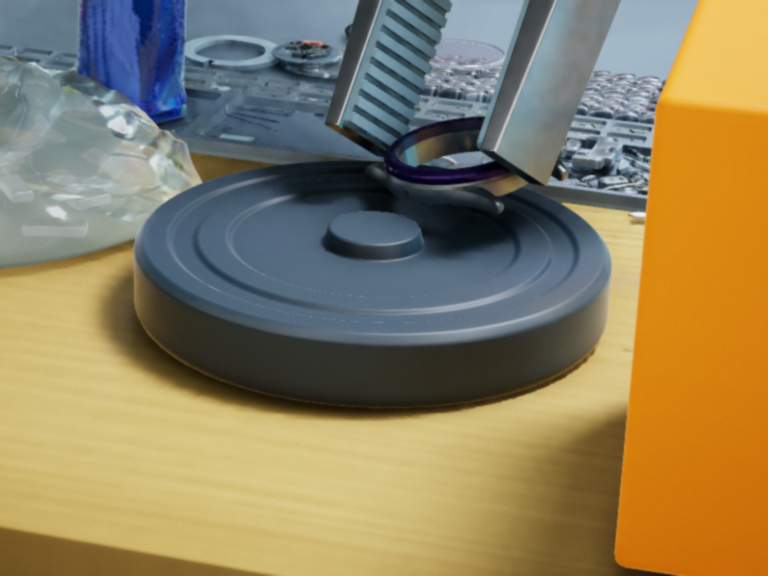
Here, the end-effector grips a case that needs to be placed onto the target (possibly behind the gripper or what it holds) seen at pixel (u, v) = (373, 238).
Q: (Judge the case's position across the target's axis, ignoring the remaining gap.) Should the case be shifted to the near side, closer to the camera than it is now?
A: Yes

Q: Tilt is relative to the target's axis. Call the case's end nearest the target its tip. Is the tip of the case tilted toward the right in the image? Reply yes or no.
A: yes

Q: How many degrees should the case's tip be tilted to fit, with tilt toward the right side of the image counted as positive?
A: -10°

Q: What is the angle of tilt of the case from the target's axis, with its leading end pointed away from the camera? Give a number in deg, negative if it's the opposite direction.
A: 2

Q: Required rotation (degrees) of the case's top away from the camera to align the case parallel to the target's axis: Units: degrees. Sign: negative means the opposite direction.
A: 2
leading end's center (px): (465, 179)
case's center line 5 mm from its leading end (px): (462, 161)
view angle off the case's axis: 68°
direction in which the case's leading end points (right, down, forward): [0.14, 0.90, 0.41]
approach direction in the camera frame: [-0.04, 0.92, 0.39]
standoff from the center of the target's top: 6 mm
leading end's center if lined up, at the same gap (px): (374, 213)
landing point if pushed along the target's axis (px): (463, 203)
